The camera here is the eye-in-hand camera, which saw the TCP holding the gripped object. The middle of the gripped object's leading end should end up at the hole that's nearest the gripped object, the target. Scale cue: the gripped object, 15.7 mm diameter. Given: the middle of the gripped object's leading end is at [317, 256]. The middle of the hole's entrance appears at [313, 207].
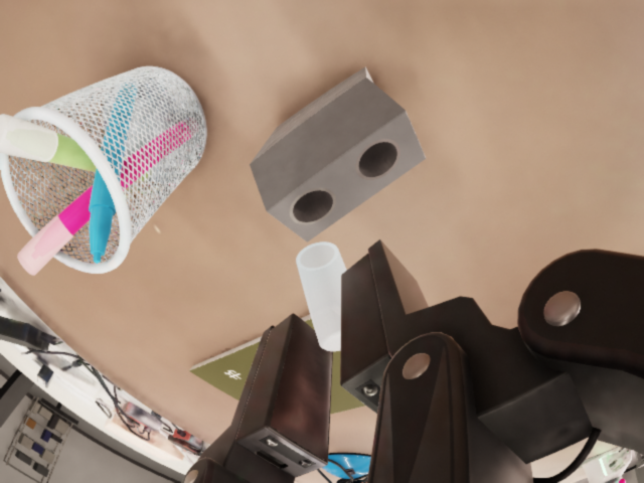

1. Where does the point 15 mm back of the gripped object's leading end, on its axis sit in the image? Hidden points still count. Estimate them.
[329, 292]

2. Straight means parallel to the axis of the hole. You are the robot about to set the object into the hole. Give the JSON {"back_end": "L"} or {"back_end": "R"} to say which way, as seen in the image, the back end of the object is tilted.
{"back_end": "L"}

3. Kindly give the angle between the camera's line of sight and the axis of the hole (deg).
48.3

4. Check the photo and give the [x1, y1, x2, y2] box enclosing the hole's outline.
[292, 190, 332, 222]

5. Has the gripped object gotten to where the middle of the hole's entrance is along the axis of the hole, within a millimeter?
No

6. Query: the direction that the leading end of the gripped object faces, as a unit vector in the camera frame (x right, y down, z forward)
[-0.26, -0.73, 0.63]

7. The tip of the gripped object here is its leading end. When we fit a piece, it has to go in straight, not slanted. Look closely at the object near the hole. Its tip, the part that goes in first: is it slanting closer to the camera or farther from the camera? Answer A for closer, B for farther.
B

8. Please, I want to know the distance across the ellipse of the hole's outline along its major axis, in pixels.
42

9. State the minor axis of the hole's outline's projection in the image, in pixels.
28

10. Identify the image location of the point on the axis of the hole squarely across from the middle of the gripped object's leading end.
[338, 255]

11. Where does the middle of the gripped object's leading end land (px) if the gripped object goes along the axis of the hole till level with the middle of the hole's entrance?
[294, 206]

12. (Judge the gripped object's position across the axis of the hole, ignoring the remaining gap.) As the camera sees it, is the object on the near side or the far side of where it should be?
the near side

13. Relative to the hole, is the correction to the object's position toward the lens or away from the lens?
Away from the lens
